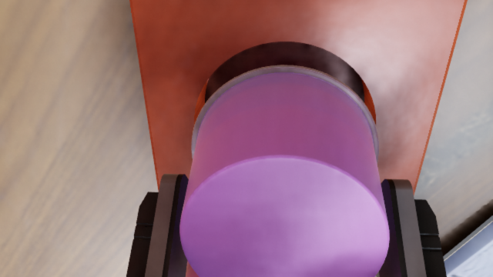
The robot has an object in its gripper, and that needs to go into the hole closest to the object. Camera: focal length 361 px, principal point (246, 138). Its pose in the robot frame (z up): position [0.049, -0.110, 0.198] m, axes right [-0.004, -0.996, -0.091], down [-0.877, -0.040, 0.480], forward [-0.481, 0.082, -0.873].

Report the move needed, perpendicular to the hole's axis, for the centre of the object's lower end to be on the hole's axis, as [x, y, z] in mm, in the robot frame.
[4.3, 0.2, 0.0]
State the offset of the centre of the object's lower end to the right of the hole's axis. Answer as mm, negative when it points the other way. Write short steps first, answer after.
Leading end at (282, 153), hole at (282, 131)
Gap along the axis ≈ 11.0 mm
Pushed straight in, it lands at (282, 140)
Its miss has a component of 0.1 px to the right
Scale that way ≈ 2.29 px/mm
Offset = 0.1 / 2.29 = 0.0 mm
Final answer: 0.0
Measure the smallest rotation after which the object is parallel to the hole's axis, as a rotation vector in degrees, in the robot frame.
[0, -1, 0]
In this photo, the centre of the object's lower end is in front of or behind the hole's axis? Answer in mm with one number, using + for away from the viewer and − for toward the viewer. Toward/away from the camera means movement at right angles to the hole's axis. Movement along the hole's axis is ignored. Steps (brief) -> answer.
Leading end at (282, 153), hole at (282, 131)
Gap along the axis ≈ 11.0 mm
Pushed straight in, it lands at (282, 140)
Its miss has a component of 8.6 px away from the viewer
Scale that way ≈ 2.0 px/mm
Offset = 8.6 / 2.0 = 4.3 mm
Final answer: +4.3
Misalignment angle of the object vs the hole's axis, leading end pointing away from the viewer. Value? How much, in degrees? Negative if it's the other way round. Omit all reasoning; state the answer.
+1
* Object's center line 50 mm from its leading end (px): (281, 238)
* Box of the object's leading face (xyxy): [193, 63, 377, 223]
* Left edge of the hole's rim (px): (194, 131)
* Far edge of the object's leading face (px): (282, 223)
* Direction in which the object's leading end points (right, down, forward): [0.10, -0.47, 0.88]
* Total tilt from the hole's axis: 1 degree
